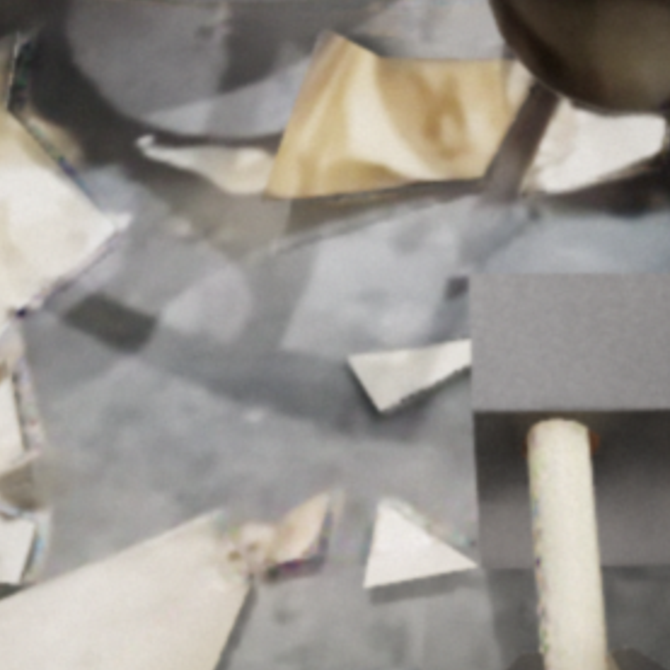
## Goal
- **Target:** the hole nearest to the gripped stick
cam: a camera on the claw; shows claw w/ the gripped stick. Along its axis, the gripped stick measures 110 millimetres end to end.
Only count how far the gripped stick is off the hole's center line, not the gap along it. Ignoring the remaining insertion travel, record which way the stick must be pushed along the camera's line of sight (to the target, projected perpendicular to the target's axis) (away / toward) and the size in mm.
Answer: Away, 6.8 mm
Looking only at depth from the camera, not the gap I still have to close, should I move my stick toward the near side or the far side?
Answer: Toward the far side.
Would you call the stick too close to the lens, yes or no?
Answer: Yes
